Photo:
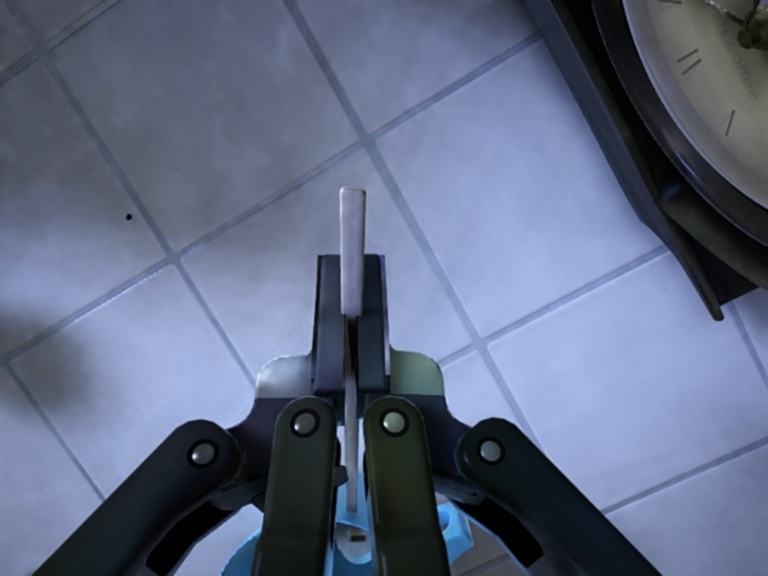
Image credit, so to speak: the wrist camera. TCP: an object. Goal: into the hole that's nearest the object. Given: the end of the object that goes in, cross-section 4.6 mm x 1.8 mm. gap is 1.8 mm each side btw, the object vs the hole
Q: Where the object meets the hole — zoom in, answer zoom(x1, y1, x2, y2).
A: zoom(310, 476, 410, 576)
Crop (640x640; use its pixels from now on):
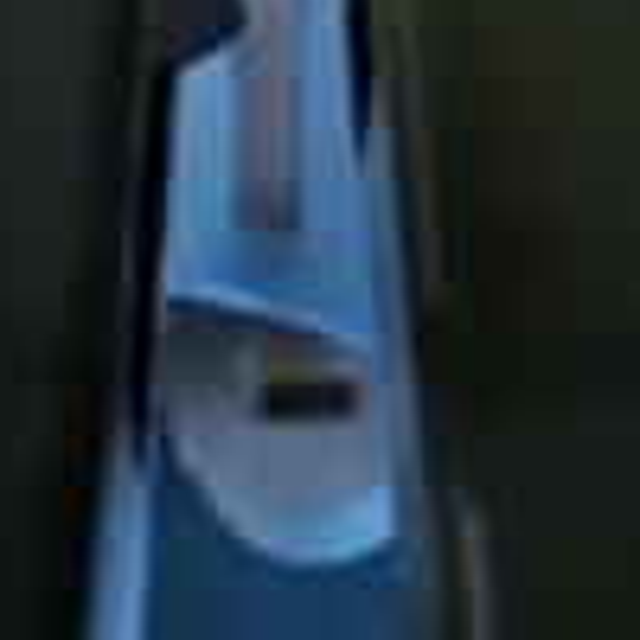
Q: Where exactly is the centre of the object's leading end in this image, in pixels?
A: [265, 227]
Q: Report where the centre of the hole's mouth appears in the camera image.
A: [297, 378]
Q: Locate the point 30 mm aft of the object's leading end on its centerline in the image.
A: [266, 64]
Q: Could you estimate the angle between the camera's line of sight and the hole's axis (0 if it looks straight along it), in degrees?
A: 9 degrees
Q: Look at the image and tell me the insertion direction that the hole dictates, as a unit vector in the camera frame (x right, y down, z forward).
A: [0.02, 0.54, 0.84]
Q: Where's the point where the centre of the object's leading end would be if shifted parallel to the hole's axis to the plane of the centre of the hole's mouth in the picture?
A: [287, 283]
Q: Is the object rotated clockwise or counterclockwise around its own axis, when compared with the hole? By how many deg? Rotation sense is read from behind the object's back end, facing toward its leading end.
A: clockwise, 8 degrees
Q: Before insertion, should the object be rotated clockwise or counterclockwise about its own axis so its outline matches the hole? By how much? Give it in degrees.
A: counterclockwise, 8 degrees
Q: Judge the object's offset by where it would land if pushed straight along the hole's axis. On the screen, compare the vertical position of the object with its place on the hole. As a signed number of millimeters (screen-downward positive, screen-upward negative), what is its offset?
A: -6.2 mm
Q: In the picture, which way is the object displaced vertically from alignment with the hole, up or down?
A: Up
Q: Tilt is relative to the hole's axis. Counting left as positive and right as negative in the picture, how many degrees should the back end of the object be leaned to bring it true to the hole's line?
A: 4°
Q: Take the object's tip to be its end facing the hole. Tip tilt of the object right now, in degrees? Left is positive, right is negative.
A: +4°
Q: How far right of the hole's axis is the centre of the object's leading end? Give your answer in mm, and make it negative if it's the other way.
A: -0.9
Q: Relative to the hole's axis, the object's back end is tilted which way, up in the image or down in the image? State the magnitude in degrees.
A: up, 8 degrees
